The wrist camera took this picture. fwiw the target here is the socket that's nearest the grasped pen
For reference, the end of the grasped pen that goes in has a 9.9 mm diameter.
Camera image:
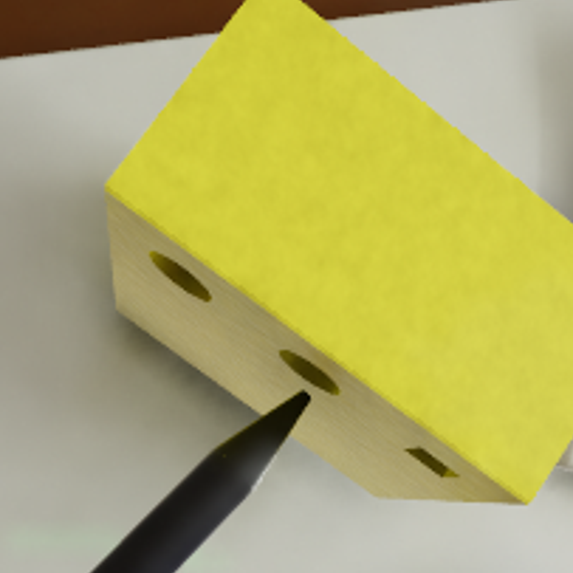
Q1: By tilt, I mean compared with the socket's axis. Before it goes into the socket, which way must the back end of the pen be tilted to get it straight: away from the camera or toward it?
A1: The back end must be tilted 8° away from the camera.

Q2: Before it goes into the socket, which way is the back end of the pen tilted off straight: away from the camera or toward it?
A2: The back end is tilted 8° toward the camera.

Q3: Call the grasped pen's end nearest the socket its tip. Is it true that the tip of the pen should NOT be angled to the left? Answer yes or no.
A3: no

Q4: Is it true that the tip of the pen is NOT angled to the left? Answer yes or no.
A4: yes

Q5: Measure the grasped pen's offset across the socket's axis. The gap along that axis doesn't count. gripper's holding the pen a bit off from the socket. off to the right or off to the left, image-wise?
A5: to the right

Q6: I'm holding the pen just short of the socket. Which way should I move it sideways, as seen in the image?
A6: Left.

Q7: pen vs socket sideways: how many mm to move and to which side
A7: 1.7 mm, left

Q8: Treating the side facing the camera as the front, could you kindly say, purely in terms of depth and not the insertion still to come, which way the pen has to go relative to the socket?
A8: Toward the front
